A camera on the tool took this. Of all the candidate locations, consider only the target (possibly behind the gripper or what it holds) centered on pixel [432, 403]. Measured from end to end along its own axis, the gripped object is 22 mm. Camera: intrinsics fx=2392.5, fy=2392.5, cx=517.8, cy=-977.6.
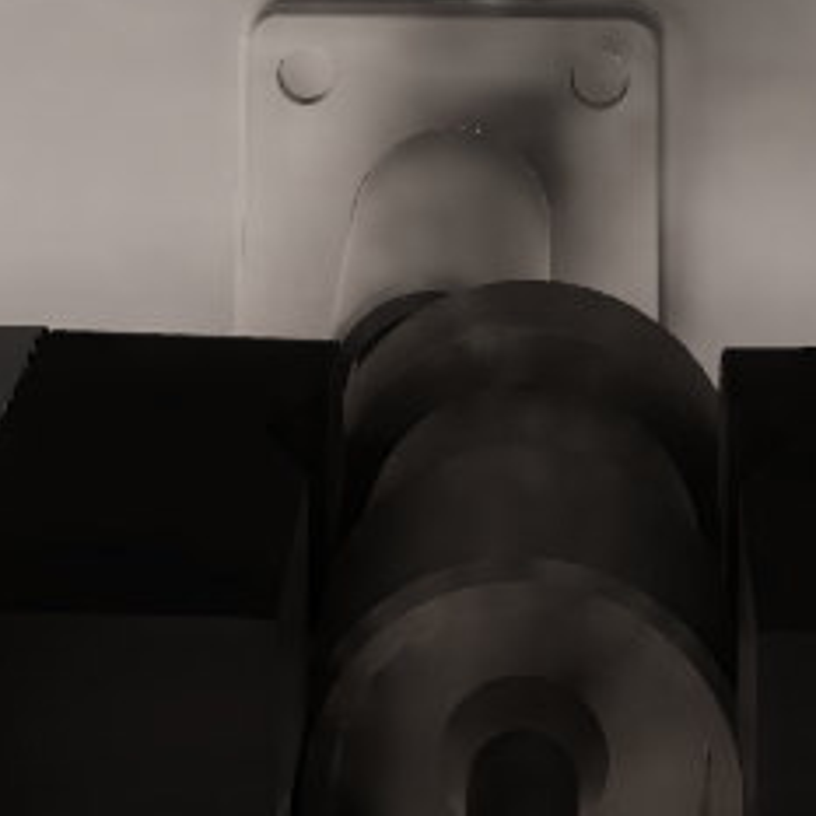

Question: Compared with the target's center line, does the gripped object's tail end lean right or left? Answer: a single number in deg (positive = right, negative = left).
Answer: 0
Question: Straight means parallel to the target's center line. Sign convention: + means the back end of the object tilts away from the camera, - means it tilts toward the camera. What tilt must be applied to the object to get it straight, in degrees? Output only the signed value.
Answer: -5
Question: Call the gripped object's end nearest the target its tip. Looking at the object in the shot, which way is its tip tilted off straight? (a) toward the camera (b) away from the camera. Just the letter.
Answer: a
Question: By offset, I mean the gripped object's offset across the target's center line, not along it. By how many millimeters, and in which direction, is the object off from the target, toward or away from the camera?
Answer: 1.8 mm away from the camera
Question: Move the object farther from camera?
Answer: No
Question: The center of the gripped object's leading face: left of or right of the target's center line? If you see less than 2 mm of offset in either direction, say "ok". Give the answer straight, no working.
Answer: Right
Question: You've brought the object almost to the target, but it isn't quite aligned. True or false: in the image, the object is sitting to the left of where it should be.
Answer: False
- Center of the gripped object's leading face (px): (532, 482)
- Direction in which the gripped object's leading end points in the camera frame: [0.03, 0.00, 1.00]
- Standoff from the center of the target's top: 1.3 mm
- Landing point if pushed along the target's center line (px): (532, 463)
